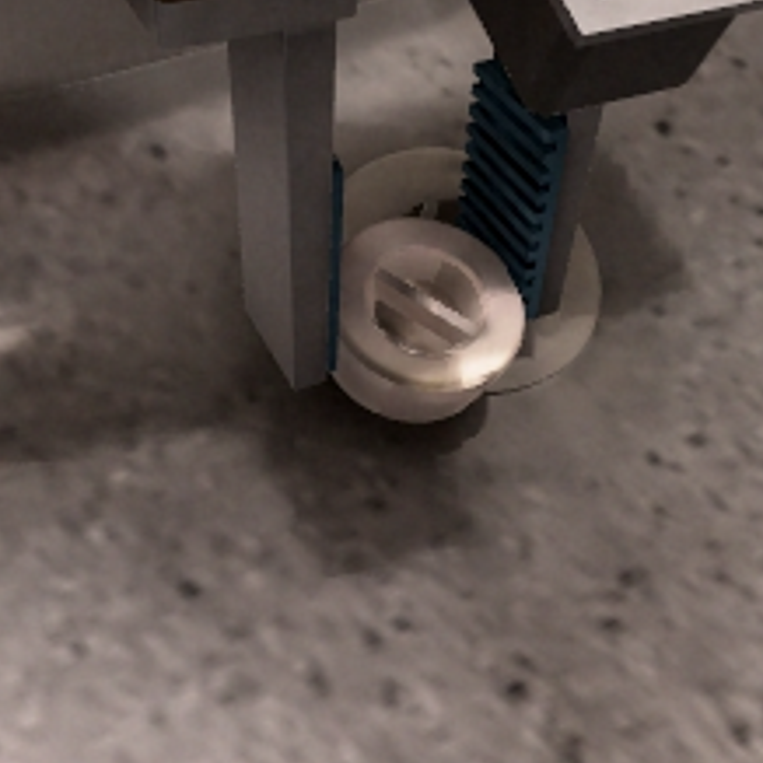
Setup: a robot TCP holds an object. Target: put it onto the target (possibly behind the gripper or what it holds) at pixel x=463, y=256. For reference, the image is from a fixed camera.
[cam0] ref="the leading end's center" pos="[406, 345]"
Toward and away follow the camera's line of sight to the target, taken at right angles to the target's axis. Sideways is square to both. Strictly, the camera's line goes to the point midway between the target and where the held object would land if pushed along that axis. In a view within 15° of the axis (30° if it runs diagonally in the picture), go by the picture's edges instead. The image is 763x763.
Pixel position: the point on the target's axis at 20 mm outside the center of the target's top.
[492, 195]

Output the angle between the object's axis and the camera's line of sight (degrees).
32.4°

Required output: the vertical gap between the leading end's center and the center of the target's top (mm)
1 mm

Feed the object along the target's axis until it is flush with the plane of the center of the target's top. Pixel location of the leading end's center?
[404, 349]

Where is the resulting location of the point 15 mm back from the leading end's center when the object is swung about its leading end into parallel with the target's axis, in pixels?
[425, 302]

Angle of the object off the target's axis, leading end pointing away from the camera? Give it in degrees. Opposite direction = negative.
1.0

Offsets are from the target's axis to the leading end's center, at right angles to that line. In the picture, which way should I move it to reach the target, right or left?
right

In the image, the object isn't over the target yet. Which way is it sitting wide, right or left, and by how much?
Left, 3 mm

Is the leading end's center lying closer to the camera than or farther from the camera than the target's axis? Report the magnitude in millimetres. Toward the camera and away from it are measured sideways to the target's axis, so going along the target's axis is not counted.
closer, 26 mm

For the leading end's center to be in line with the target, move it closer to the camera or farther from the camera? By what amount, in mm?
farther, 26 mm
